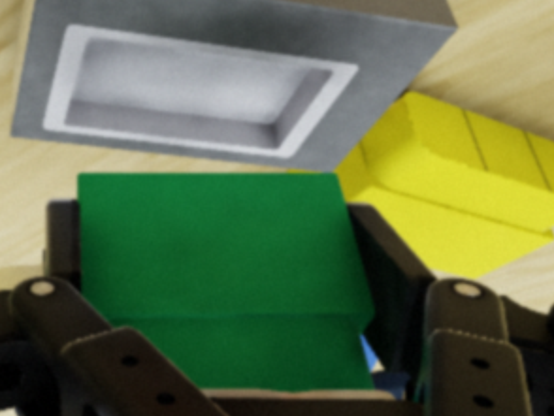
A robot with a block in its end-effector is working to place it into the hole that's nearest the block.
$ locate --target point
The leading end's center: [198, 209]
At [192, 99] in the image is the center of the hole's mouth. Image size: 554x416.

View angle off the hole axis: 49.9°
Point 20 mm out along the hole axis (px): [199, 156]
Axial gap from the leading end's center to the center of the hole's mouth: 35.7 mm
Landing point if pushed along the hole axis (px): [186, 103]
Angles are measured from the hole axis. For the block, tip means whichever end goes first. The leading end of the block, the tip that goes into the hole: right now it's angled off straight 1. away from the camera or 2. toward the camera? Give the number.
1
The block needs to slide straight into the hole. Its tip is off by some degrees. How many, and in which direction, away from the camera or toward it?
3.8 degrees, away from the camera.
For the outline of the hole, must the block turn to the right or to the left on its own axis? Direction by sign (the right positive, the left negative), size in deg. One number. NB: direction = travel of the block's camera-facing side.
10.5
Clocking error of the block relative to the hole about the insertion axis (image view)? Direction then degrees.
CCW 10.5 deg
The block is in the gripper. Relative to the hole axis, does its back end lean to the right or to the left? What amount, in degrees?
0.8° right
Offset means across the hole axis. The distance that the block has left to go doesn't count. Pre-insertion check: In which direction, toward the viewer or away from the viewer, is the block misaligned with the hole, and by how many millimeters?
Away from the viewer, 1.5 mm
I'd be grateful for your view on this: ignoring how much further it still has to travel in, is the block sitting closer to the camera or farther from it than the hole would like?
farther
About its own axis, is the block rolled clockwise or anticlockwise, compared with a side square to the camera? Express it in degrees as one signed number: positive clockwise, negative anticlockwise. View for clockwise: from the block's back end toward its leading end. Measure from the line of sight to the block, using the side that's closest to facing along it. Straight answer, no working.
12.8
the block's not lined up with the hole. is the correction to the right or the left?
to the right
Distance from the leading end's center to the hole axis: 2.5 mm
